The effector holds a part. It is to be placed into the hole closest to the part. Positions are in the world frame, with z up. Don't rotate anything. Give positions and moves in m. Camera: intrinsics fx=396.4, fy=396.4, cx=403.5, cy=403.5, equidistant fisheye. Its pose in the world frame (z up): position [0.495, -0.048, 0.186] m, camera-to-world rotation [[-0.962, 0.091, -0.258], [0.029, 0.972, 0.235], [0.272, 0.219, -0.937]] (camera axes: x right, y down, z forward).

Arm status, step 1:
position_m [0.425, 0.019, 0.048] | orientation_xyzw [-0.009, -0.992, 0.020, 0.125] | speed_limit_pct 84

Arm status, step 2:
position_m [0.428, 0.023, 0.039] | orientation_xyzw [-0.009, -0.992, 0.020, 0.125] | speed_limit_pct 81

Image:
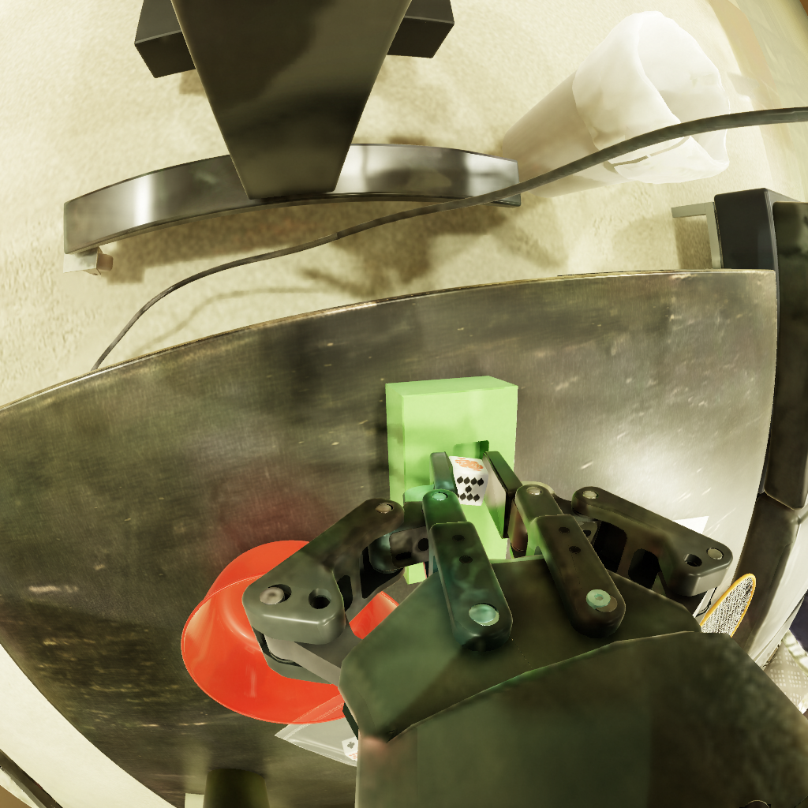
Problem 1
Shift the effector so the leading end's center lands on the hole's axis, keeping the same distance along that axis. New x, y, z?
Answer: [0.421, 0.020, 0.039]

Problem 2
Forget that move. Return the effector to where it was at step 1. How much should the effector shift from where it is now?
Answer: [-0.003, -0.004, 0.009]
